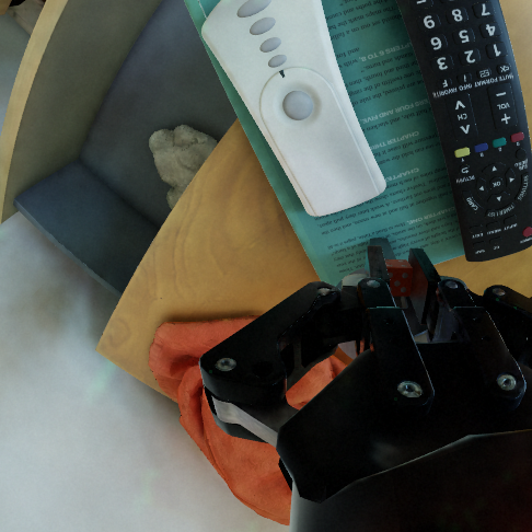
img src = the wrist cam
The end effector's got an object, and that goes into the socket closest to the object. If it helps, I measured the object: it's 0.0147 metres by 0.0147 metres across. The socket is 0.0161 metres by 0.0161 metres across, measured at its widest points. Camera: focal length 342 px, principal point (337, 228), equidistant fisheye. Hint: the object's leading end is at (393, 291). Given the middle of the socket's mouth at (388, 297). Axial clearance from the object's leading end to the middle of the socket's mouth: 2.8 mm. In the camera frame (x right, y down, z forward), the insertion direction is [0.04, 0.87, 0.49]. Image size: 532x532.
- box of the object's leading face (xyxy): [377, 285, 410, 296]
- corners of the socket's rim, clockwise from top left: (371, 287), (402, 286), (406, 307), (373, 308)
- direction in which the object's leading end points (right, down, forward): [-0.04, 0.98, 0.21]
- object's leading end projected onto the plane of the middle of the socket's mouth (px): (392, 295)
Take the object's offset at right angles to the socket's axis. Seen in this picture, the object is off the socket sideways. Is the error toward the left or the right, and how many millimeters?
Toward the right, 2.0 mm
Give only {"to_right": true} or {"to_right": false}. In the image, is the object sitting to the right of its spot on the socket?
{"to_right": true}
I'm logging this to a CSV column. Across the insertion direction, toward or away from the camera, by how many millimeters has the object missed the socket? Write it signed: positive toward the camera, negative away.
-1.8
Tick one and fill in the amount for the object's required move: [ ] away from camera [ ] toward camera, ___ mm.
Toward camera, 1.8 mm
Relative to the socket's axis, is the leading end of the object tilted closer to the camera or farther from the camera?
closer
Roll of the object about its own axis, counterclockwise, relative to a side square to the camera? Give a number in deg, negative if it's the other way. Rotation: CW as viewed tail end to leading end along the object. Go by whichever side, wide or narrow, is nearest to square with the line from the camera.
11
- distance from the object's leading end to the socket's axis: 2.7 mm
